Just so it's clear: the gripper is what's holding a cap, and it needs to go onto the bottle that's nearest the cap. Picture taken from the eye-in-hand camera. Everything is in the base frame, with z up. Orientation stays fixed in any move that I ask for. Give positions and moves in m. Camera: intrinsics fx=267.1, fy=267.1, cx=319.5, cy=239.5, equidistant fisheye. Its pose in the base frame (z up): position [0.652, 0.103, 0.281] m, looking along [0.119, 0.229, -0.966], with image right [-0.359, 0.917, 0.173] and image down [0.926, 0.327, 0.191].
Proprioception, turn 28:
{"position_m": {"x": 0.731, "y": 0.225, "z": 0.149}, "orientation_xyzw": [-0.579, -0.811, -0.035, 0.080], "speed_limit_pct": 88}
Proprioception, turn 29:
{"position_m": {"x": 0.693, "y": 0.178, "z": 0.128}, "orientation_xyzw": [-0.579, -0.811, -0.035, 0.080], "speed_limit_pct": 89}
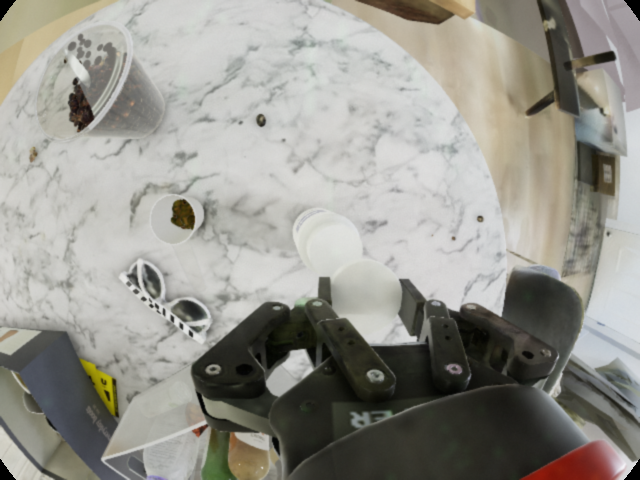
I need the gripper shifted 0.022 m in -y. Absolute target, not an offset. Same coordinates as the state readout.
{"x": 0.693, "y": 0.156, "z": 0.128}
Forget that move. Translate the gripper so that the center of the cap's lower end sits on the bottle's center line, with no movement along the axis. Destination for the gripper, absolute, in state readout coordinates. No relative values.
{"x": 0.677, "y": 0.162, "z": 0.128}
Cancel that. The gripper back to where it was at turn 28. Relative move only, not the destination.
{"x": 0.038, "y": 0.047, "z": 0.021}
